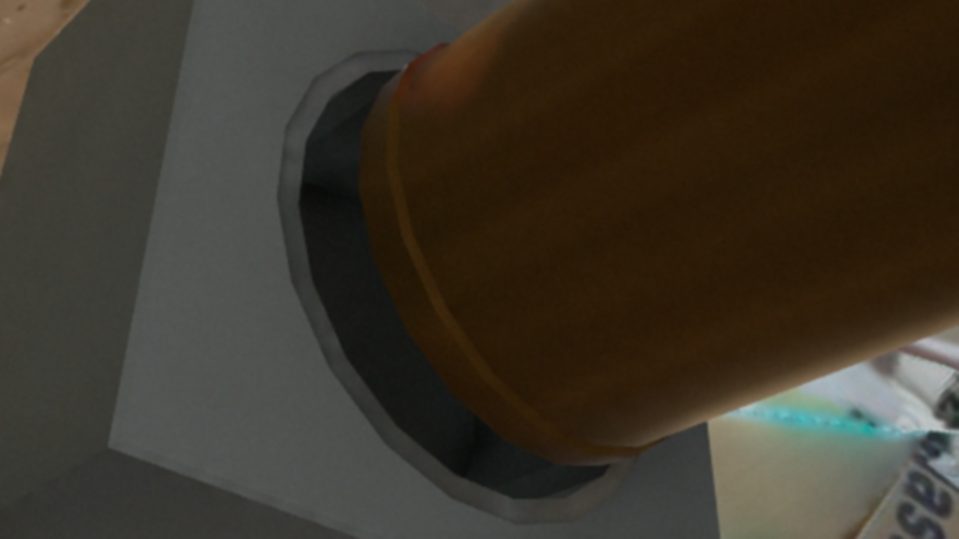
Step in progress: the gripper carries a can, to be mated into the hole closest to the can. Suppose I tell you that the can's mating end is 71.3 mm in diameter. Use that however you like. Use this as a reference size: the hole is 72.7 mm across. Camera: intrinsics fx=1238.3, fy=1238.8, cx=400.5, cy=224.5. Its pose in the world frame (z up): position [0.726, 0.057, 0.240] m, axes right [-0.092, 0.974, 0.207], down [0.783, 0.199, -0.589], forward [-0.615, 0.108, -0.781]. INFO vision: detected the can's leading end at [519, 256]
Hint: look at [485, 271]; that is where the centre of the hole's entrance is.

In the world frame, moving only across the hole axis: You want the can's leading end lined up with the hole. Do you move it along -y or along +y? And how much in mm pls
5.1 mm -y
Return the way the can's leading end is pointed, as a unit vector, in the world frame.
[0.01, -0.51, -0.86]
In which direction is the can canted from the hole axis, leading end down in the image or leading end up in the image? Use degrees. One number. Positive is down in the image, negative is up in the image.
-0.5
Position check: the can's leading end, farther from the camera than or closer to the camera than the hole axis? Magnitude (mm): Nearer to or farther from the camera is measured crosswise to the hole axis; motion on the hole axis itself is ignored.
8.0 mm farther
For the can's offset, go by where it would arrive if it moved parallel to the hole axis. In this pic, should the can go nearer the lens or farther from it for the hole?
Nearer
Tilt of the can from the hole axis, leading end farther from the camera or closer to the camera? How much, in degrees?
1.1° closer
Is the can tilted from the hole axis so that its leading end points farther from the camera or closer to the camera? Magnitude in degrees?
1.1° closer
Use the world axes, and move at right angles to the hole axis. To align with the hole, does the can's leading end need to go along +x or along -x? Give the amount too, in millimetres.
5.5 mm +x
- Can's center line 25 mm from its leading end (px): [644, 190]
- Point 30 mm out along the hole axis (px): [636, 189]
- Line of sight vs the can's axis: 56.4°
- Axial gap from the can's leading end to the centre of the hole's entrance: 1.5 mm
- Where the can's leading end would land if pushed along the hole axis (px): [513, 260]
